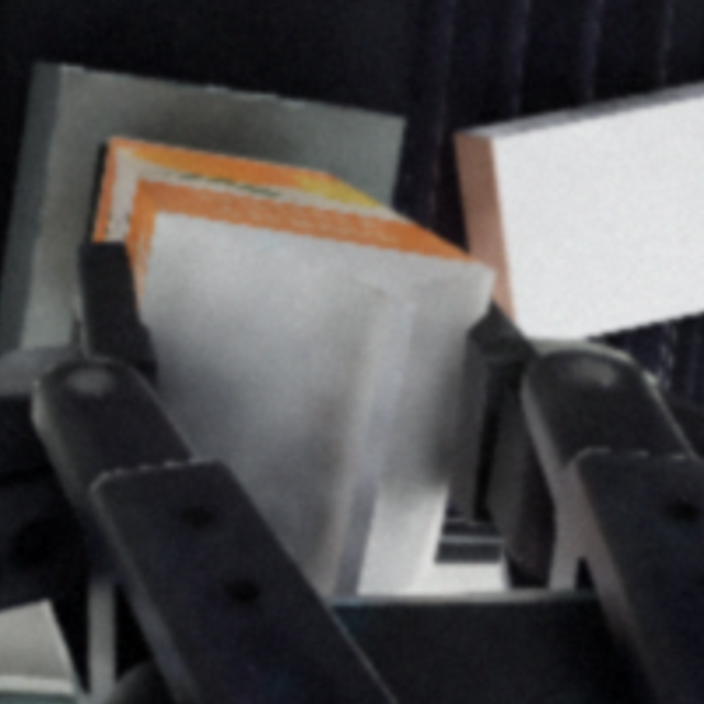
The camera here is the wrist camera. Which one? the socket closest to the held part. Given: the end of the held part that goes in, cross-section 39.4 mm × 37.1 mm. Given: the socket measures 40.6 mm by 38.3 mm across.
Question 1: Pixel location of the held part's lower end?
(200, 254)
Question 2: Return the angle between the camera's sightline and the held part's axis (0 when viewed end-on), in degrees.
14 degrees
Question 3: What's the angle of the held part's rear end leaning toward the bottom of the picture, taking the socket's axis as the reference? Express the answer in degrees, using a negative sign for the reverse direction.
0
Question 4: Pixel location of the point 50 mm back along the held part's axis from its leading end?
(254, 329)
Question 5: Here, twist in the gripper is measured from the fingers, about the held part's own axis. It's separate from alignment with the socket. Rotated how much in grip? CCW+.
-11°
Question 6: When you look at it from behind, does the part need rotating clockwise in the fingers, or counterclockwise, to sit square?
counterclockwise
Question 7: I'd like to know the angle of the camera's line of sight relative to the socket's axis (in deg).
20 degrees
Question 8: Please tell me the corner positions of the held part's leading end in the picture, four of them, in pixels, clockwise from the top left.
(110, 136), (328, 172), (288, 371), (75, 335)
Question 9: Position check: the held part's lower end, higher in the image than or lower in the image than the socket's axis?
Higher
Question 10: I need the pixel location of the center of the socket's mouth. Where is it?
(189, 259)
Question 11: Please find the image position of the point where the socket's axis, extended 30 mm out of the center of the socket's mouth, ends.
(240, 295)
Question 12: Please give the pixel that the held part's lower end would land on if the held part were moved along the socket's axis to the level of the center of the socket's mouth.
(187, 246)
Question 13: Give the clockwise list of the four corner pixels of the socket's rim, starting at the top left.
(99, 143), (309, 172), (275, 370), (68, 346)
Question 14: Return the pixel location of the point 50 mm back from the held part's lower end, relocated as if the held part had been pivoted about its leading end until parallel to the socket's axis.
(304, 325)
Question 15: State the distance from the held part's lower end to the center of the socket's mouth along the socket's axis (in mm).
8.3 mm
